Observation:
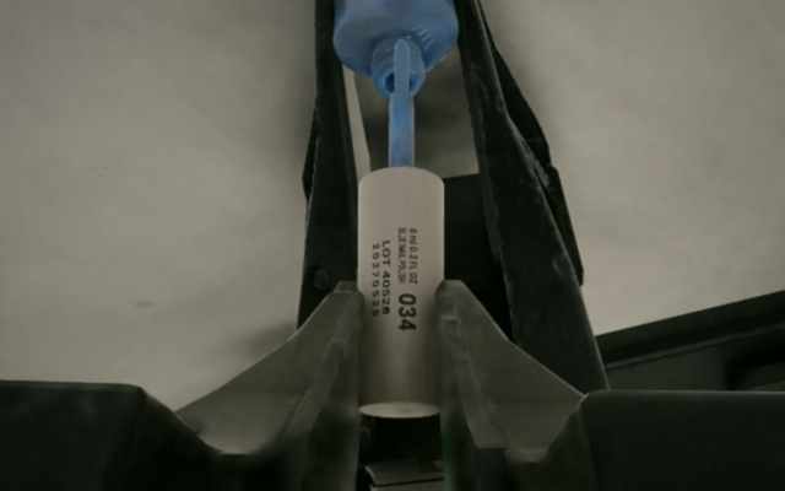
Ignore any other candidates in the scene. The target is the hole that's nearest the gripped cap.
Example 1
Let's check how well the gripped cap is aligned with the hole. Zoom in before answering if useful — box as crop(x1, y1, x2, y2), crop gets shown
crop(290, 0, 490, 200)
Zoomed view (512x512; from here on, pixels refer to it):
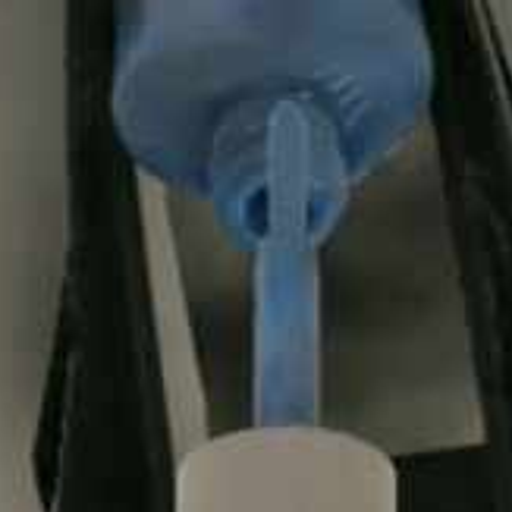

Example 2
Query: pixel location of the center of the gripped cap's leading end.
(288,104)

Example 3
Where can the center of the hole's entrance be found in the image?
(279,214)

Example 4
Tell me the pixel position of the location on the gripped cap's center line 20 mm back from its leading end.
(286,314)

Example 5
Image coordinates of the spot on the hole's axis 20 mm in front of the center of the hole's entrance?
(291,356)

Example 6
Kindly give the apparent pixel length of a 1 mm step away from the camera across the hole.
8.8

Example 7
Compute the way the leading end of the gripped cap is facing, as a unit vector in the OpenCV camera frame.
[0.01, -0.93, 0.38]

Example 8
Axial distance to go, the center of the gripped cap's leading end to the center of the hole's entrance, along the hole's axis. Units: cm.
0.91 cm

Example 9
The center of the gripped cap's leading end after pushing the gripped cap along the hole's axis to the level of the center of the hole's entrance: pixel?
(282,43)

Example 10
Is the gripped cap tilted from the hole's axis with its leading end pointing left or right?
right

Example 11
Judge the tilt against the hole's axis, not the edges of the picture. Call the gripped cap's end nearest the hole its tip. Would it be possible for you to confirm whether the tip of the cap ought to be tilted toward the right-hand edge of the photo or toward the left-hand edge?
It ought to be tilted toward the left-hand edge.

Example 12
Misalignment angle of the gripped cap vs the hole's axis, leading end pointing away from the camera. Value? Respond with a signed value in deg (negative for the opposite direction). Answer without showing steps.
-19

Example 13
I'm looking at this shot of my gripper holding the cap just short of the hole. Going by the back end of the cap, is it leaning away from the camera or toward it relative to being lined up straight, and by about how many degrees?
Away from the camera, 19°

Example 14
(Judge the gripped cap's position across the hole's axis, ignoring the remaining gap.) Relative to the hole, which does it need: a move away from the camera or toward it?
away

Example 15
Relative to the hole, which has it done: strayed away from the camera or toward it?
toward
